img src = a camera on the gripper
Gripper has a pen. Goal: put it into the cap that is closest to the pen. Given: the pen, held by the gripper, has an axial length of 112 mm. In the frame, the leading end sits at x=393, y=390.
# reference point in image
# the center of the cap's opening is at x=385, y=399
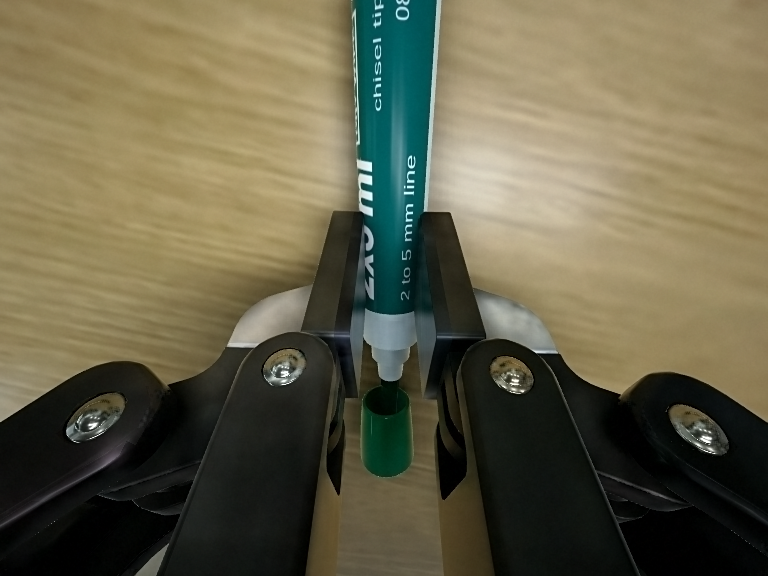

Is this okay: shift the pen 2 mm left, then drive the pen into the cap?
Yes. It's already straight, so go ahead.
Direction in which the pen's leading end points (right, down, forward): [-0.01, 0.94, 0.35]
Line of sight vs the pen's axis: 50°
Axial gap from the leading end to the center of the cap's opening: 5 mm
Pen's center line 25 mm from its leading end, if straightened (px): x=392, y=318
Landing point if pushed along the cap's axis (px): x=393, y=403
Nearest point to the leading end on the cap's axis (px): x=385, y=386
